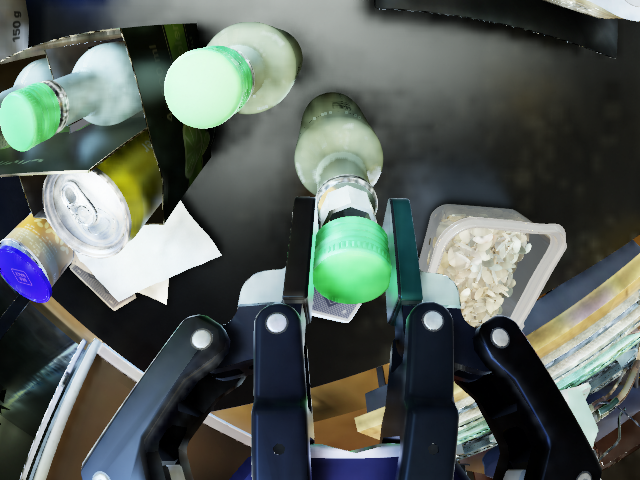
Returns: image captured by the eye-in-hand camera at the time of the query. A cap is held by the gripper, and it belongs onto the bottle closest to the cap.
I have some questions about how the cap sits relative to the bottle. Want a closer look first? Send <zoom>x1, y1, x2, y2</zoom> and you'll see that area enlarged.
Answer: <zoom>280, 140, 410, 270</zoom>
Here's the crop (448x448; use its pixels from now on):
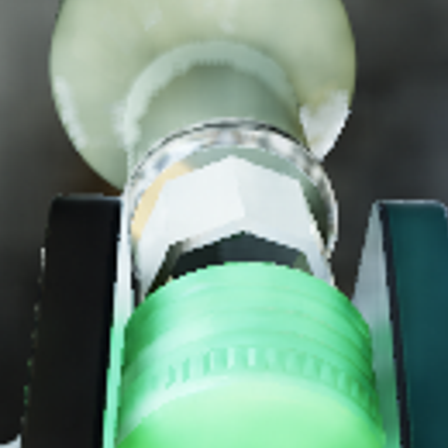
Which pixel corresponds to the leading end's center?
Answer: (244, 357)
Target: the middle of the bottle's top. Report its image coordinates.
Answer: (240, 305)
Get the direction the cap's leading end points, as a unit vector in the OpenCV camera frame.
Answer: [0.04, -0.65, 0.76]
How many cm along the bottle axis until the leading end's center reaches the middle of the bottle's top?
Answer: 0.7 cm
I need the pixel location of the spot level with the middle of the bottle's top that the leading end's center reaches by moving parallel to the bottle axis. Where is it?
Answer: (239, 320)
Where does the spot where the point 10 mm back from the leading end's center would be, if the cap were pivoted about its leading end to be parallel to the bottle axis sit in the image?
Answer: (253, 420)
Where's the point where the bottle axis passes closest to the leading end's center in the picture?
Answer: (245, 342)
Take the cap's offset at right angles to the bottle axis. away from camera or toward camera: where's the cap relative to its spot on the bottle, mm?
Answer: away from camera, 2 mm
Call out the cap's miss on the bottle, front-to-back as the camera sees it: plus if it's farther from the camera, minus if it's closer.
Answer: +2 mm
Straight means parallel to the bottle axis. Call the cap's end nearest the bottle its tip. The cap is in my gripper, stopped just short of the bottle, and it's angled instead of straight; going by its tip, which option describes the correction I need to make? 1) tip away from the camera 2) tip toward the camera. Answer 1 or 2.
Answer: 1
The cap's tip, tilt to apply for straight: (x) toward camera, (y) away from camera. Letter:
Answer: y
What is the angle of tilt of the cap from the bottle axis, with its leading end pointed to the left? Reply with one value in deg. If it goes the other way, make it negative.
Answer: -4
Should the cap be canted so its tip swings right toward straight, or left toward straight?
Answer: Left
